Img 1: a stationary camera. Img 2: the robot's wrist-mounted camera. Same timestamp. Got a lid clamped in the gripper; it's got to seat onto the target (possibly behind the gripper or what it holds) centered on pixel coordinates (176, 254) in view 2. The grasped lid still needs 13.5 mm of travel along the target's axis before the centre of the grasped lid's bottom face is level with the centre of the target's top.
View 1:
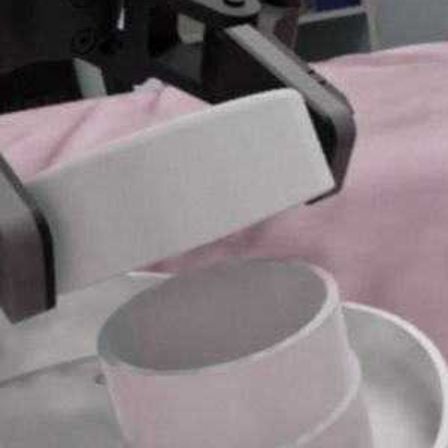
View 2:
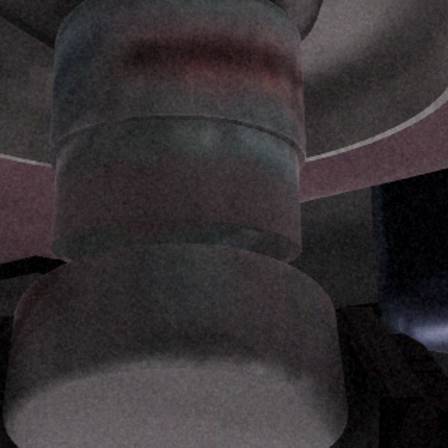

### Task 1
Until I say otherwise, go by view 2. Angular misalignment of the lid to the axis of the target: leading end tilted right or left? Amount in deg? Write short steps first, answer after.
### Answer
Leading end at (175, 326)
10 mm back along its center line: (175, 381)
If it were straight, that would be at (174, 385)
The difference has a component of 0.7 px right
At about 5.9 px/mm, that's 0.7 / 5.9 = 0.1 mm
Its rear end leans asin(0.1 / 10) = 1° that way, so its leading end points left
So: 1 deg left

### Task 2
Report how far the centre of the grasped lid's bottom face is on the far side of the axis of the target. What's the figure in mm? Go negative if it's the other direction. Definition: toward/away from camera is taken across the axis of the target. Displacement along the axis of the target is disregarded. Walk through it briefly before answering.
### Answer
View 2: leading end at (175, 326), target at (176, 254)
View 1: leading end at (193, 239), target at (217, 308)
Let g be the gap along the axis, d the offset away from view 2's camera, and s the offset to the right in view 2
s ≈ -0.1 mm
In view 2 it looks 12.6 mm out along the axis: 0.97 g + 0.22 d = 12.6
In view 1 it looks 13.2 mm out along the axis: 0.91 g - 0.38 d + 0.19 s = 13.2
Solving: g = 13.5 mm, d = -2.4 mm
So: -2.4

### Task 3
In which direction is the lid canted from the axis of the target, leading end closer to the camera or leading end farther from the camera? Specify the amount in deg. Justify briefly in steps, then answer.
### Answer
If it were straight, the lid would be seen about 82° from end-on
It's seen about 63° from end-on
Its rear end leans 82 - 63 = 19° closer to the camera, so its leading end points farther from the camera
So: 19 deg farther
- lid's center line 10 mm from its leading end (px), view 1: (173, 188)
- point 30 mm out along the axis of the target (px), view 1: (180, 155)
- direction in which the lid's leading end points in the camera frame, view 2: [-0.01, -0.80, 0.60]
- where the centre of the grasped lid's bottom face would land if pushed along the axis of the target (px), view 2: (175, 251)
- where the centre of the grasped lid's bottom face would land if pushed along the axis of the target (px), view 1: (209, 305)

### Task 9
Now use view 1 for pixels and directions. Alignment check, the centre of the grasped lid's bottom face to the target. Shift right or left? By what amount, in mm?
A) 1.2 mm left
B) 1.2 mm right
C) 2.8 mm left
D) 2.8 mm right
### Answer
B

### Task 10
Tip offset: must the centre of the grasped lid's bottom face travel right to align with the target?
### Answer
yes
